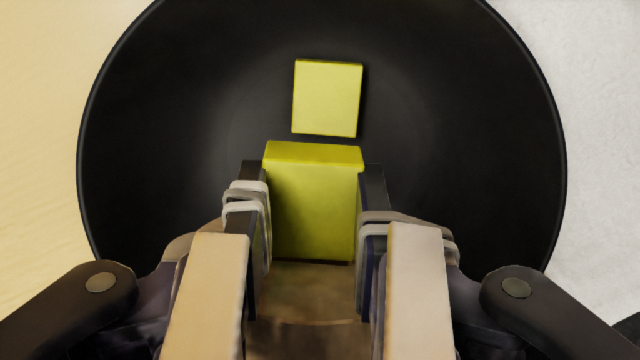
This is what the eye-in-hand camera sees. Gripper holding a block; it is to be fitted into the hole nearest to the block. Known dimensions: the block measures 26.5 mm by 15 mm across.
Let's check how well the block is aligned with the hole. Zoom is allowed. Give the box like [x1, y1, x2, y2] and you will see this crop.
[180, 100, 400, 320]
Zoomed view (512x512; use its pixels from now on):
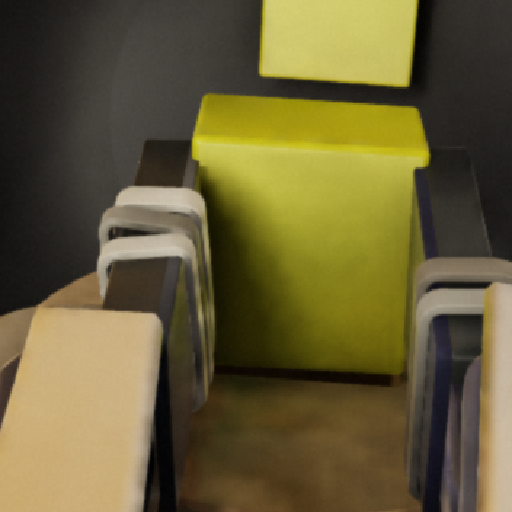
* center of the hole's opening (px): (293, 349)
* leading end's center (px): (295, 339)
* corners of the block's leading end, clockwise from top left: (195, 303), (395, 315), (404, 378), (184, 365)
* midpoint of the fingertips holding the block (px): (304, 215)
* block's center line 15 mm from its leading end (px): (303, 233)
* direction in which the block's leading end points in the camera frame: [-0.08, 0.91, 0.41]
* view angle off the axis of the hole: 62.4 deg
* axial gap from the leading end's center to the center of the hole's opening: 2 mm
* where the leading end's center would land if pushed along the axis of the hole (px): (294, 354)
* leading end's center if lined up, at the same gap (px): (294, 333)
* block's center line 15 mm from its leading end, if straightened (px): (303, 229)

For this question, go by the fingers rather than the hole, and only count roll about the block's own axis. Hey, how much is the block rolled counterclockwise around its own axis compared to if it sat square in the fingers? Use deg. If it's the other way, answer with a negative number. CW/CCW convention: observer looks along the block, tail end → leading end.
+0.2

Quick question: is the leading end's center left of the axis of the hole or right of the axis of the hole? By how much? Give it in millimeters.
0 mm

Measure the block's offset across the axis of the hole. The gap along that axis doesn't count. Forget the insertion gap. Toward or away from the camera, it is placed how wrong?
Too much toward the camera

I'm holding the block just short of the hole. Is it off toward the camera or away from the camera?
It's off toward the camera.

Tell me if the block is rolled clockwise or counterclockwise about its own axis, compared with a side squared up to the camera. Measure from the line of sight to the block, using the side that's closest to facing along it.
counterclockwise

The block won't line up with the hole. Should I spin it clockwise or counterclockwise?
Spin it 2.2° clockwise.

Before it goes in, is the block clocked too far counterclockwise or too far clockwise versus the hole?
counterclockwise

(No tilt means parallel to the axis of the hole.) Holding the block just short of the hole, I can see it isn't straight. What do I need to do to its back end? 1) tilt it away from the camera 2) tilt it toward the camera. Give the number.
1

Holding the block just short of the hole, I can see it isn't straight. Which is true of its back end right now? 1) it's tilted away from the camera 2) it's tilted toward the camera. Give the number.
2
